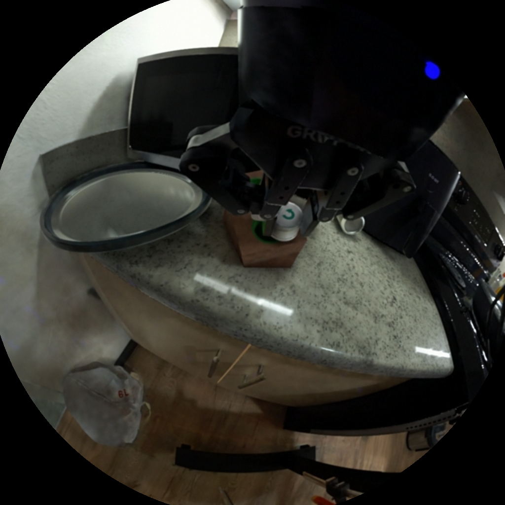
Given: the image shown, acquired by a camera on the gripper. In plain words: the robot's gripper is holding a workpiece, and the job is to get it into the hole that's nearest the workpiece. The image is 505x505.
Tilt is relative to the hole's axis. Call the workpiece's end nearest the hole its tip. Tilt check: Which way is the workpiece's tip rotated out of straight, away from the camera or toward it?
The tip is rotated 6° toward the camera.
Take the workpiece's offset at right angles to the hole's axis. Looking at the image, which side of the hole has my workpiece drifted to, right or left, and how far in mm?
Right, 12.2 mm
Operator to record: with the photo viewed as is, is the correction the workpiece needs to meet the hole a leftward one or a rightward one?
Leftward
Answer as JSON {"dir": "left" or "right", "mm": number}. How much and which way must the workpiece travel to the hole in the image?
{"dir": "left", "mm": 12.2}
